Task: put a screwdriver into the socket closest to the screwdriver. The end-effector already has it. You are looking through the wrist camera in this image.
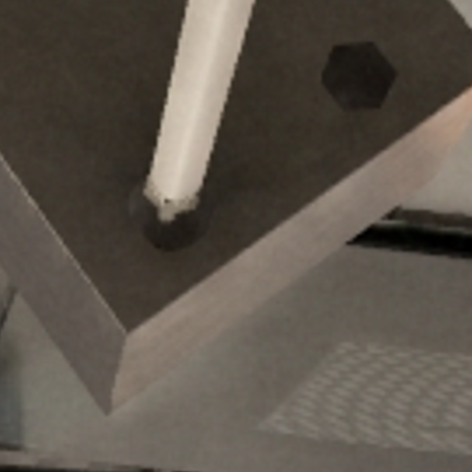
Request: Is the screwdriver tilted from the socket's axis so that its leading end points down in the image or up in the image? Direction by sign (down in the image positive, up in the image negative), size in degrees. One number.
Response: 0.1
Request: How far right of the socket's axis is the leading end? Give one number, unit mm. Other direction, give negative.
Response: -0.5
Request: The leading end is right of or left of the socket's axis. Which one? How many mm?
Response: left, 0.5 mm
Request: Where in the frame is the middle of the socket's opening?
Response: [172, 207]
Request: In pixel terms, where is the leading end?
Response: [168, 207]
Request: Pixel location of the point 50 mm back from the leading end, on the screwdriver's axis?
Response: [199, 74]
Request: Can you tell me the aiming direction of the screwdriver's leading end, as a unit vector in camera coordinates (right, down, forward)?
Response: [0.00, 0.44, 0.90]
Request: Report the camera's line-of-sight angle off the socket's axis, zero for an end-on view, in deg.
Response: 15.0 deg
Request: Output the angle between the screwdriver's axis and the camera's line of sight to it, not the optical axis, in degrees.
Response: 14.9 deg
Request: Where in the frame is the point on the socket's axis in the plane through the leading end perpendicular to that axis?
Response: [172, 206]
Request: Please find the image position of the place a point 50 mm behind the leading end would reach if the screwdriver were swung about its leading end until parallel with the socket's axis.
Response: [203, 74]
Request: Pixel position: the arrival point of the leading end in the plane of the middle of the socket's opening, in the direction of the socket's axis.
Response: [167, 208]
